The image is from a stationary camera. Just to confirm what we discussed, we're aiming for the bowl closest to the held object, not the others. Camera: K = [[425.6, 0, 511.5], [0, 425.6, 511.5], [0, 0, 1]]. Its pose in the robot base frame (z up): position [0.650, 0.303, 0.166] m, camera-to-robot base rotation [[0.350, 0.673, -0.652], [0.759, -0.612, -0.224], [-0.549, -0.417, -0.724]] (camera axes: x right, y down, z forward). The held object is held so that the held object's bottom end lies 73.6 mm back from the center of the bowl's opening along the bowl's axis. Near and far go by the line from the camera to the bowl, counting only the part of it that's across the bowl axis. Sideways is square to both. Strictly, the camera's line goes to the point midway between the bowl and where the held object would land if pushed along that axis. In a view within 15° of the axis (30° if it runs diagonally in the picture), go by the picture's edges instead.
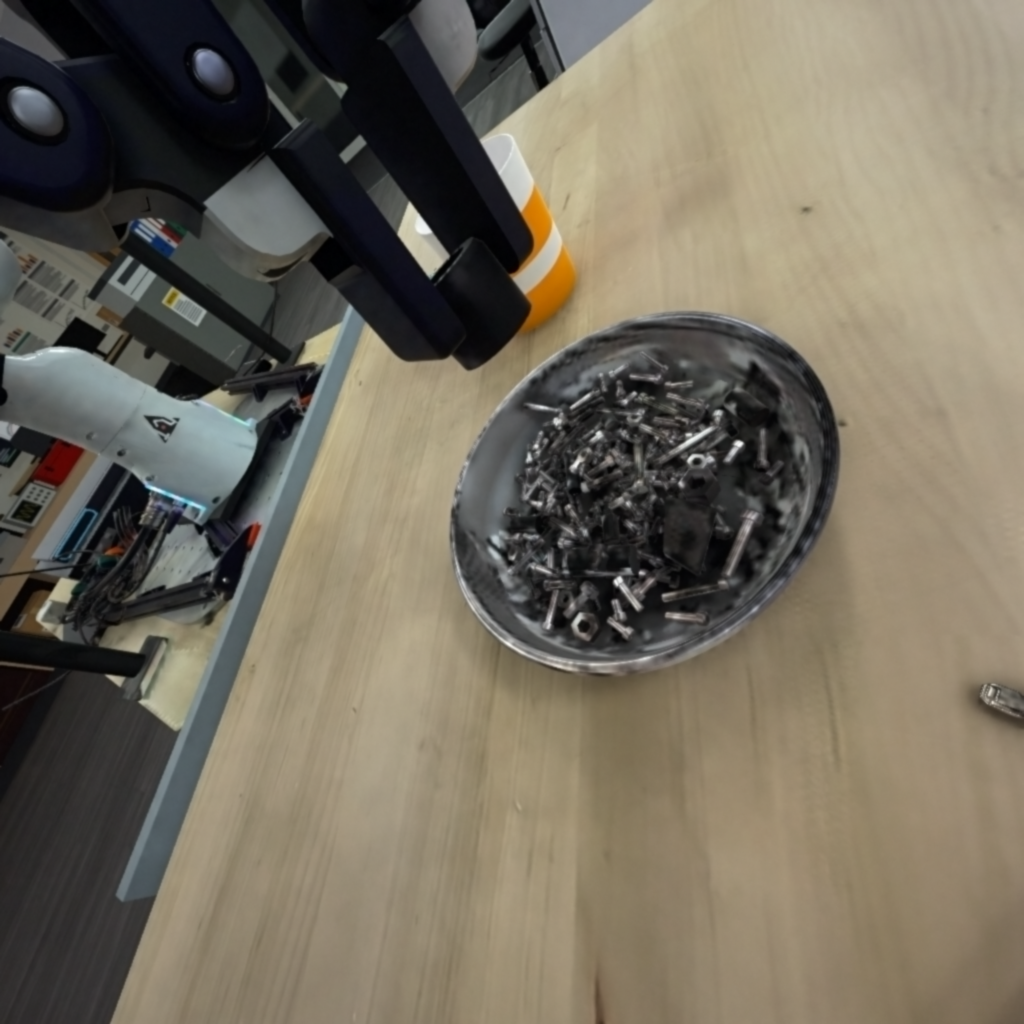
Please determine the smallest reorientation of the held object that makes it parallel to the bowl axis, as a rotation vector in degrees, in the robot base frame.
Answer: [-2, 15, 0]
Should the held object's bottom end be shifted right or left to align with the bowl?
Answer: left
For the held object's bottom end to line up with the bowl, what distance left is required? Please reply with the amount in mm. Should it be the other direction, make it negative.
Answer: 1
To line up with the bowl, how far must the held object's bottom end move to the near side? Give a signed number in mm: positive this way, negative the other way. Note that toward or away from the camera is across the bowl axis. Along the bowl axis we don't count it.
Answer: -13
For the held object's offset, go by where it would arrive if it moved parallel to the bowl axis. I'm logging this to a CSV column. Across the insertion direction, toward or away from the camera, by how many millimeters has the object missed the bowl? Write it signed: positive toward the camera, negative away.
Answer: 13
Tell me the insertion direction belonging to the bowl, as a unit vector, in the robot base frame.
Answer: [0.00, 0.00, -1.00]
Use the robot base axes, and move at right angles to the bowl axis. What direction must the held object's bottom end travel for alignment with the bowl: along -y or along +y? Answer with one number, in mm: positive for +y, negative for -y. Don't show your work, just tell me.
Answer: -1
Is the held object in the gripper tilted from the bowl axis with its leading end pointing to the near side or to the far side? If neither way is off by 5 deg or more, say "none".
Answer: near side
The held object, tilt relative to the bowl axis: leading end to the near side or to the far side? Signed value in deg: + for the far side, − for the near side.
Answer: -15
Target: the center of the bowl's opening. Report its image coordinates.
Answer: (596, 466)
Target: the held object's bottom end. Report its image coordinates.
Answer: (496, 335)
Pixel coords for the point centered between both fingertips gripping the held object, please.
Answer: (466, 305)
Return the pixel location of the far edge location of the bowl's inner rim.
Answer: (526, 378)
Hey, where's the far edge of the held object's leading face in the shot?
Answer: (489, 327)
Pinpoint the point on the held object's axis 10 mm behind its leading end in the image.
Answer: (465, 299)
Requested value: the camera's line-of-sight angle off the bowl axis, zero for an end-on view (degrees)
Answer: 40 deg
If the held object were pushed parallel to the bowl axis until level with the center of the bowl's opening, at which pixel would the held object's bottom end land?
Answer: (617, 486)
